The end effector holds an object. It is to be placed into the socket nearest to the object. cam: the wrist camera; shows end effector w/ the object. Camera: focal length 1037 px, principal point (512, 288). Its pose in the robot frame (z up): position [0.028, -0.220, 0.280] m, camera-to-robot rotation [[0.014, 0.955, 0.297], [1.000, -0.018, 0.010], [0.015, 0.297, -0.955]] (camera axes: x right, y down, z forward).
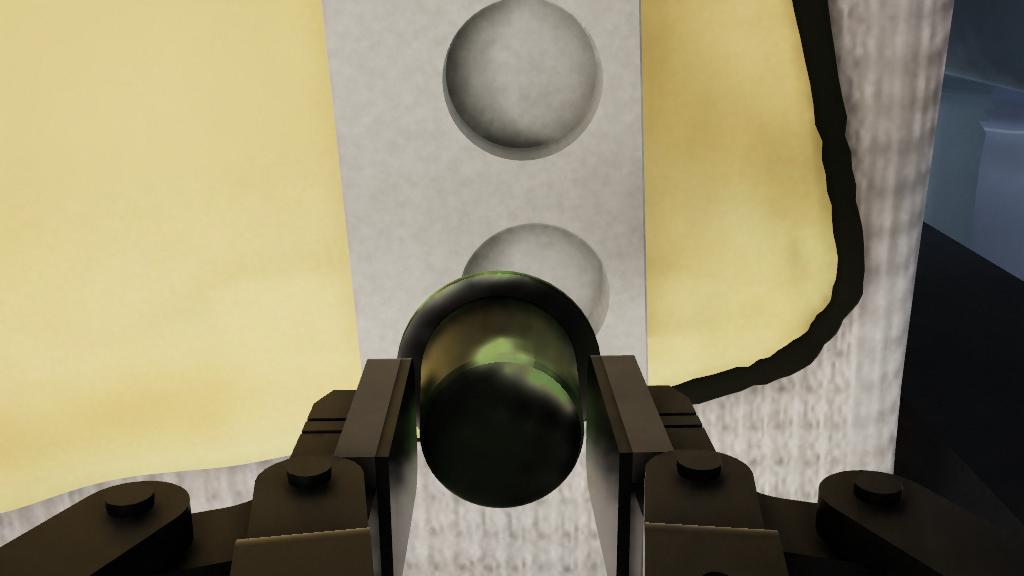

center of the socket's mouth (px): (534, 296)
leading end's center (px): (498, 367)
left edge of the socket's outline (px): (458, 301)
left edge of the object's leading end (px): (397, 375)
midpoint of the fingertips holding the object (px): (502, 433)
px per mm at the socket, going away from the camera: 3.9
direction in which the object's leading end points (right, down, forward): [-0.03, -0.27, 0.96]
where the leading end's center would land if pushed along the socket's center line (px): (498, 250)
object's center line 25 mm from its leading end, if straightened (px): (499, 431)
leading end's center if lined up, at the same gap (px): (549, 430)
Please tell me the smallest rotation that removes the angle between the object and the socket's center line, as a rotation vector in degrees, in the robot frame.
[1, 1, 0]
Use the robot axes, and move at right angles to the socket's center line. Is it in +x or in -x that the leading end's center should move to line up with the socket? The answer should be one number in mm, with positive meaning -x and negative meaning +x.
-12
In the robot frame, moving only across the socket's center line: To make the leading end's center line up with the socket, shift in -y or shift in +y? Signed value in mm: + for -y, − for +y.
-9
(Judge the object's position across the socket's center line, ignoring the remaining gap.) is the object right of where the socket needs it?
no
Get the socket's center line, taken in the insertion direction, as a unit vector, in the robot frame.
[0.00, 0.00, -1.00]
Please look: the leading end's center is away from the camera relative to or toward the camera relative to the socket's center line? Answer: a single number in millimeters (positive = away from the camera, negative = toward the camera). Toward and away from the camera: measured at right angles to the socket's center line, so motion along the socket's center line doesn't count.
-12
